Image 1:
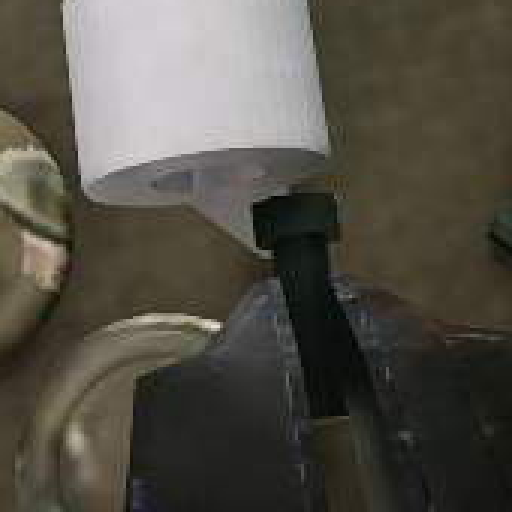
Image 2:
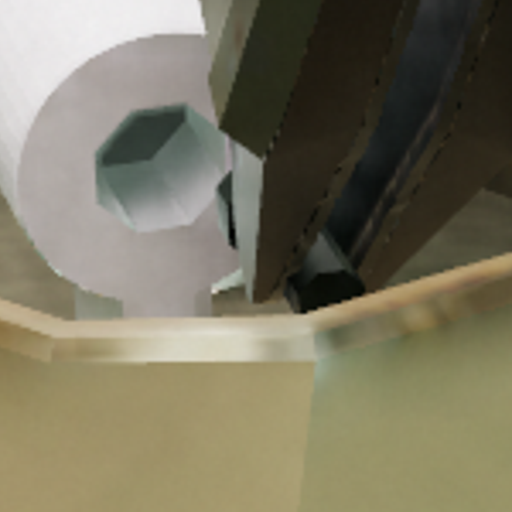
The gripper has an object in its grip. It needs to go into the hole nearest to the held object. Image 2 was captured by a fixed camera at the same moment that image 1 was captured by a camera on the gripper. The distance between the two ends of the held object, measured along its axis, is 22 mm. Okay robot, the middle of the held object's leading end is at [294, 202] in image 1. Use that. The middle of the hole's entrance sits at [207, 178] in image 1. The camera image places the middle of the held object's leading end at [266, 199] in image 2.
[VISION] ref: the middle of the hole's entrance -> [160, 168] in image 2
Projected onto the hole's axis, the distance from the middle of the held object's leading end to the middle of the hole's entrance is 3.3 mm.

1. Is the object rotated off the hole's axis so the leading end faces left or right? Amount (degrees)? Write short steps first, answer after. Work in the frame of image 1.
Leading end at [294, 202]
20 mm back along its center line: [319, 403]
If it were straight, that would be at [324, 403]
The difference has a component of 5.5 px left
At about 10.36 px/mm, that's 5.5 / 10.36 = 0.5 mm
Its back end leans asin(0.5 / 20) = 1° that way, so its leading end points right
So: 1 degree right

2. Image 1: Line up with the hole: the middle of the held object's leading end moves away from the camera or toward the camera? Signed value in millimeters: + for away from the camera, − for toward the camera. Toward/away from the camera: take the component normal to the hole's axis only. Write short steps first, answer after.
Image 1: leading end at [294, 202], hole at [207, 178]
Image 2: leading end at [266, 199], hole at [160, 168]
Let g be the gap along the axis, d the offset away from image 1's camera, and s the offset to the right in image 1
s ≈ 8.3 mm
In image 1 it looks 3.5 mm out along the axis: 0.98 g + 0.21 d - 0.01 s = 3.5
In image 2 it looks 6.8 mm out along the axis: 0.48 g + 0.74 d + 0.46 s = 6.8
Solving: g = 3.2 mm, d = 1.9 mm
So: -1.9

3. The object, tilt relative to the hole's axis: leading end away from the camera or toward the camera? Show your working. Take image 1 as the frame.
If it were straight, the object would be seen about 80° from end-on
It's seen about 78° from end-on
Its back end leans 80 - 78 = 2° toward the camera, so its leading end points away from the camera
So: away
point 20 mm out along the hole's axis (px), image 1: [234, 379]
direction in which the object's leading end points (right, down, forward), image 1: [-0.10, -0.96, 0.26]
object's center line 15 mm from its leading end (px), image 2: [311, 270]
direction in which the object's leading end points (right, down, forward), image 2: [-0.24, -0.37, 0.90]
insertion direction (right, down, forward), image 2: [-0.26, -0.40, 0.88]
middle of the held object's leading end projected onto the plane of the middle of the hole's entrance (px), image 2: [255, 183]
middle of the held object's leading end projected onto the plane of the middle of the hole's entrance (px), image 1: [290, 170]

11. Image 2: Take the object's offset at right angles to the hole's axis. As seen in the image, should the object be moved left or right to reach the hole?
Left

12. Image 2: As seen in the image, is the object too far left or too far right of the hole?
Too far right
